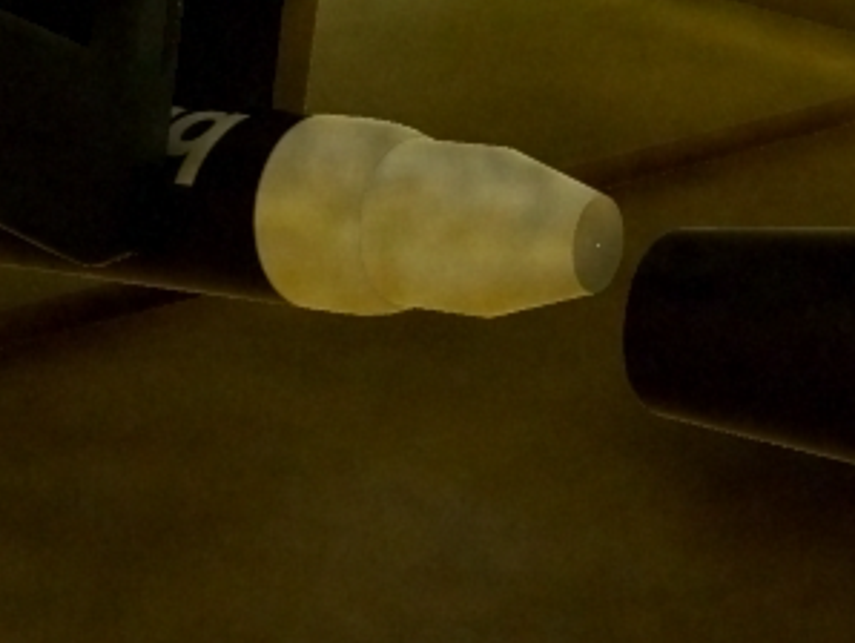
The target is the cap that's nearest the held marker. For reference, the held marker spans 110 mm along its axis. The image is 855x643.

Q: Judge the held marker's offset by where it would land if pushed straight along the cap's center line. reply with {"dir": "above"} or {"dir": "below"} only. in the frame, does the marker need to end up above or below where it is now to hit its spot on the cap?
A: {"dir": "below"}
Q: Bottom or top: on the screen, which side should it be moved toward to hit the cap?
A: bottom
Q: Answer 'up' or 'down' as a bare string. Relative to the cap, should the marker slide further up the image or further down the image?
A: down
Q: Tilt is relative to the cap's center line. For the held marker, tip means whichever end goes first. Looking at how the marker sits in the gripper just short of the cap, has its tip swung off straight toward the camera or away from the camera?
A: Its tip has swung 1.6° toward the camera.
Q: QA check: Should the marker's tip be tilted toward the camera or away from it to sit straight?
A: The tip should be tilted 1.6° away from the camera.
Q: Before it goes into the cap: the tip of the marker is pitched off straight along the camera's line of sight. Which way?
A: Toward the lens
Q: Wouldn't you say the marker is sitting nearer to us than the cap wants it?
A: Yes
